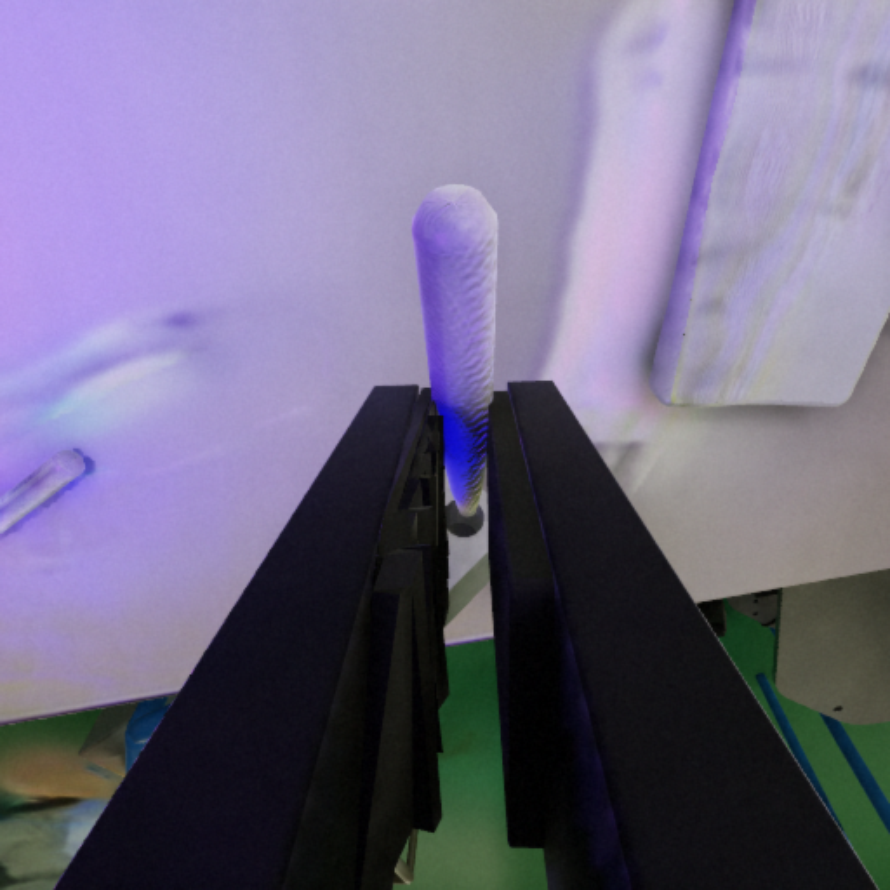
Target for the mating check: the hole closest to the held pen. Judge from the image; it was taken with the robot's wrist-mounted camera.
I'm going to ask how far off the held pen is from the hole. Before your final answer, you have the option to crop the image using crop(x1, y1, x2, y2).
crop(340, 380, 590, 630)
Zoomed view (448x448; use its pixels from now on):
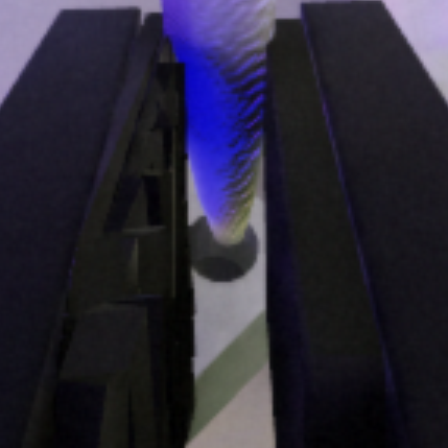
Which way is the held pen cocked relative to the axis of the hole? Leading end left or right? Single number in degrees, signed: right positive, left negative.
4.9
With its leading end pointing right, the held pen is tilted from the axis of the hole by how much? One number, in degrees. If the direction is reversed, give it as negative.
4.9
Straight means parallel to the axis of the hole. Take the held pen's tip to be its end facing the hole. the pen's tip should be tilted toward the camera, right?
no
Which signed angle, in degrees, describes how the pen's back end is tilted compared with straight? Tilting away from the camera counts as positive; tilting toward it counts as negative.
+4.0°
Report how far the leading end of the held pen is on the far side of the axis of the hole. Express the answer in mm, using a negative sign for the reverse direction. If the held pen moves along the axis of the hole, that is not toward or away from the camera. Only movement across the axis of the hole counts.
-5
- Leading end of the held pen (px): (228, 233)
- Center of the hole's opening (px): (221, 246)
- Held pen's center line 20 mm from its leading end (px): (224, 131)
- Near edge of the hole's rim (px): (215, 282)
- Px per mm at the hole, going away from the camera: 7.9
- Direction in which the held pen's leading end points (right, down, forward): [0.05, 0.54, 0.84]
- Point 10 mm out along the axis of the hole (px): (225, 214)
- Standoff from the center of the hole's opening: 17 mm
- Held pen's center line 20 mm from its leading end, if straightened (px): (242, 147)
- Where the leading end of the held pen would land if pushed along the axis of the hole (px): (220, 285)
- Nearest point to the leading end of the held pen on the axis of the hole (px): (229, 190)
